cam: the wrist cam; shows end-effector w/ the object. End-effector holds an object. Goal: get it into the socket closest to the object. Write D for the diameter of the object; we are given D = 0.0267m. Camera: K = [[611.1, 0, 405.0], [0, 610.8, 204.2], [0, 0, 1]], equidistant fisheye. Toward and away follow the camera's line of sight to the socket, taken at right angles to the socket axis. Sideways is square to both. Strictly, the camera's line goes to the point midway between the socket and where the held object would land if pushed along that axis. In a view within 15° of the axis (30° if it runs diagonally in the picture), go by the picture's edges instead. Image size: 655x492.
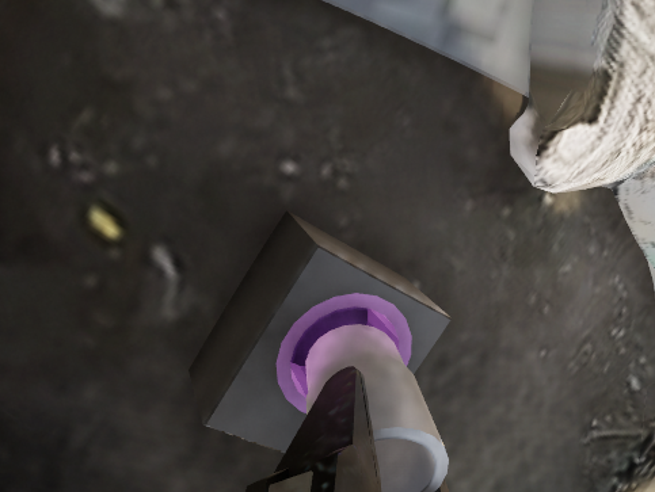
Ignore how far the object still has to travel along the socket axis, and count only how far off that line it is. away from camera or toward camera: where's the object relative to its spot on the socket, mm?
toward camera, 3.0 mm
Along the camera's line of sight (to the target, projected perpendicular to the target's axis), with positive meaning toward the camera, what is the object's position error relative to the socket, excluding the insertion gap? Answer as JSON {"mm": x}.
{"mm": 3.0}
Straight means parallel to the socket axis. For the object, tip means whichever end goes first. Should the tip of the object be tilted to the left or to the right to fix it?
The tip should be tilted to the left.
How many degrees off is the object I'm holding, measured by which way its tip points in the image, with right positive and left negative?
12°
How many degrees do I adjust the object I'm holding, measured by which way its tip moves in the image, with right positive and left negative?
-12°
